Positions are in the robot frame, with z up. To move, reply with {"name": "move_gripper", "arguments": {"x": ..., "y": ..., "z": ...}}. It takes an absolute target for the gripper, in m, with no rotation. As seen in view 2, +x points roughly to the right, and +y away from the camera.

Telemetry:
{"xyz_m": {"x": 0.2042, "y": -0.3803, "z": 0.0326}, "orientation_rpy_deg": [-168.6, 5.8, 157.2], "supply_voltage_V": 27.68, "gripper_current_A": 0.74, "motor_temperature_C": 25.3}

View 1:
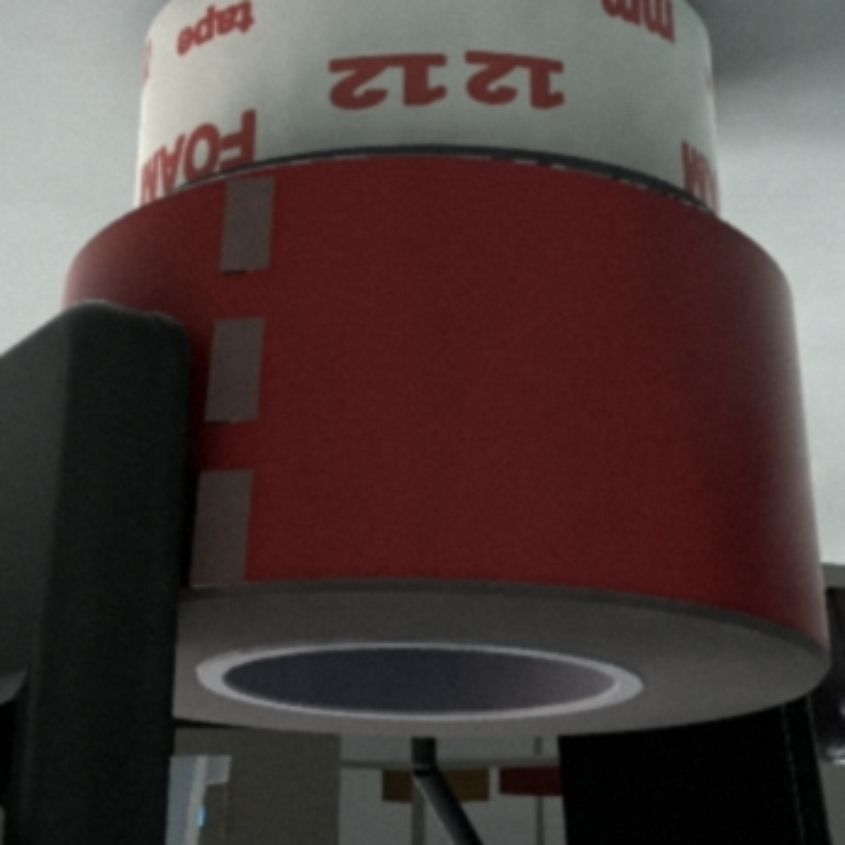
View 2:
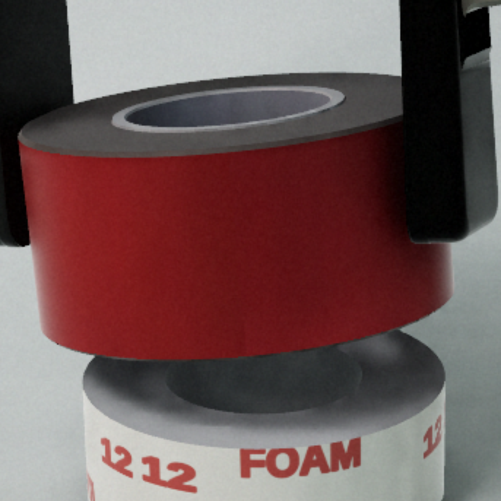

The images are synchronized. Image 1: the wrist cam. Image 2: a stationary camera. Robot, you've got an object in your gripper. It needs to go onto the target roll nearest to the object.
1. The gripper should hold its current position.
{"name": "move_gripper", "arguments": {"x": 0.2042, "y": -0.3803, "z": 0.0326}}
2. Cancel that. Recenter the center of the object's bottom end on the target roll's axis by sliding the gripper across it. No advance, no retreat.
{"name": "move_gripper", "arguments": {"x": 0.2060, "y": -0.3854, "z": 0.0326}}
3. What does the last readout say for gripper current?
0.74 A
